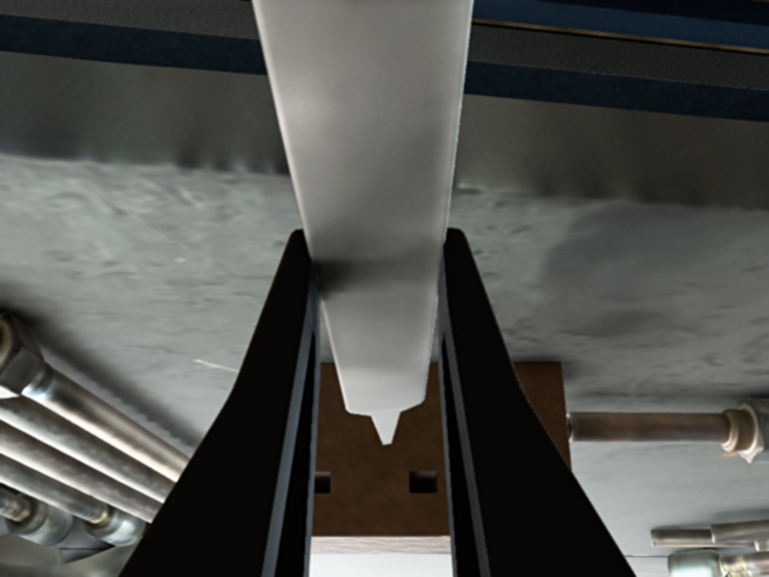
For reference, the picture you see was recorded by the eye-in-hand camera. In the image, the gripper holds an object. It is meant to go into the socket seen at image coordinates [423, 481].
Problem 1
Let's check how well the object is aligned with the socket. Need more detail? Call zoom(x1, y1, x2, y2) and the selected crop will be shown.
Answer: zoom(280, 387, 470, 577)
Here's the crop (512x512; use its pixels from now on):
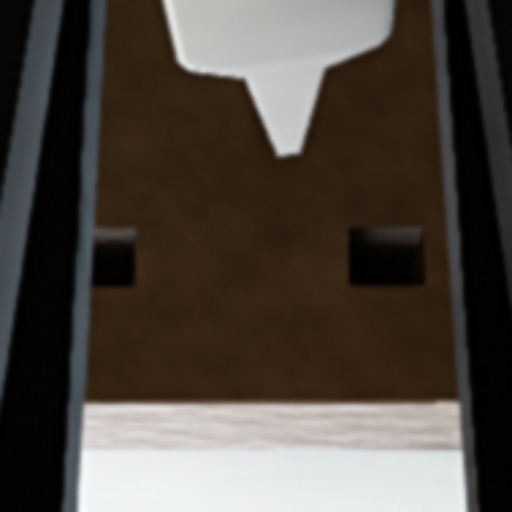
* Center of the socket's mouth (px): (386, 256)
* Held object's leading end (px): (287, 145)
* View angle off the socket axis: 13°
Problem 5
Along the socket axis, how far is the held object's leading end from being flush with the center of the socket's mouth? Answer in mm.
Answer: Hard to tell from nearly end-on: about 25 to 59 mm. A side view would settle it.
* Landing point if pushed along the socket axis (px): (286, 234)
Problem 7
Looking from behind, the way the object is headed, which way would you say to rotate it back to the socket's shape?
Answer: Clockwise.
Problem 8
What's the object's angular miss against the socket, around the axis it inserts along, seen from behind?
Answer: 7 degrees counterclockwise
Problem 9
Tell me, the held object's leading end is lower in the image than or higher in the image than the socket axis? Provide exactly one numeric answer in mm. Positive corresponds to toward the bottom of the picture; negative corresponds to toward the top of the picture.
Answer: -3.0
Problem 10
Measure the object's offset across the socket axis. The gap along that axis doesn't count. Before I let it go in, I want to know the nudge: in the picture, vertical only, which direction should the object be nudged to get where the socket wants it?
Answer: Down
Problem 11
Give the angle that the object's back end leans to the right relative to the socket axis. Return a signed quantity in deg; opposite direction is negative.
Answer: -1
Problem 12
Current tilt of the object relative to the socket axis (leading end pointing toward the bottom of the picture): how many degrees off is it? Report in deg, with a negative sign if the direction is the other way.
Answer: -5
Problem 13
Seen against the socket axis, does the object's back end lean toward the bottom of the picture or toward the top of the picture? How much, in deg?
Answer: Down, 5°
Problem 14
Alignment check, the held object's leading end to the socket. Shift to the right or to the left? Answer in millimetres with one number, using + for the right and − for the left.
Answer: 13.5
